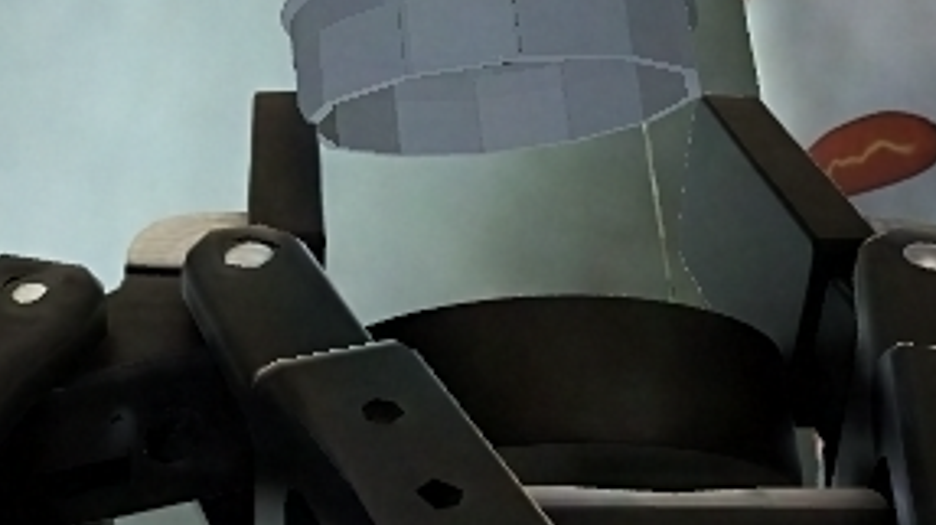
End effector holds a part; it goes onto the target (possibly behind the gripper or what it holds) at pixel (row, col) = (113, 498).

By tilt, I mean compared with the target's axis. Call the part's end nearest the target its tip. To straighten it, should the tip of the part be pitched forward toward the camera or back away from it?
The tip should be pitched forward toward the camera.

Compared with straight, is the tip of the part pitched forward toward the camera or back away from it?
The tip is pitched back away from the camera.

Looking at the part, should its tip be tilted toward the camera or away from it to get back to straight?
toward
